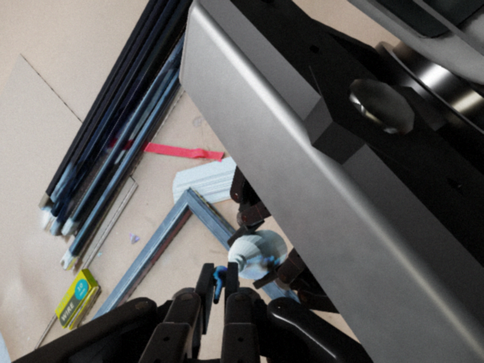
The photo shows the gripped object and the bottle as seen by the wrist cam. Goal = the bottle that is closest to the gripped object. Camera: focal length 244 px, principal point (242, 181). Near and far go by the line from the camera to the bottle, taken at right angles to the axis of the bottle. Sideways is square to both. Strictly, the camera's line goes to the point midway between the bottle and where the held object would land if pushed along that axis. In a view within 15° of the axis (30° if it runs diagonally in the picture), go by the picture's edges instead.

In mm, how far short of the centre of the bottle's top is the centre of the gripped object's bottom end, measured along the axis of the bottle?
17.8 mm
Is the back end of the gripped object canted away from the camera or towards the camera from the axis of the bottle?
towards
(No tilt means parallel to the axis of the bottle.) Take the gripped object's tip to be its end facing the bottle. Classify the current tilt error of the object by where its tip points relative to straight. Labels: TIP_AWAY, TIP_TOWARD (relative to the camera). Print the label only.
TIP_AWAY
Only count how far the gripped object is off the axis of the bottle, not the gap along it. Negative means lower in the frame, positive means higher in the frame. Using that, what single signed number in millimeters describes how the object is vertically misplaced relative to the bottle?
-1.9 mm
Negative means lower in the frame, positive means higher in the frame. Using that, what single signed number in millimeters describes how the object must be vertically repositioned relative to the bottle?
+1.9 mm
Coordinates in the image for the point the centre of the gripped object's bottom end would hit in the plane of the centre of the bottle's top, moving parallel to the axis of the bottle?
(233, 268)
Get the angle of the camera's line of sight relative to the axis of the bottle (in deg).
29
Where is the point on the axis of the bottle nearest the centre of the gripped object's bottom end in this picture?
(221, 271)
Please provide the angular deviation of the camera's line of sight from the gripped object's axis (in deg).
23
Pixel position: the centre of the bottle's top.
(233, 265)
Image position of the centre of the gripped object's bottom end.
(220, 275)
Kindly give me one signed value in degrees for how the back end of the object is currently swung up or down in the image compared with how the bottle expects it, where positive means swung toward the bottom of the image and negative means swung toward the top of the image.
+18°
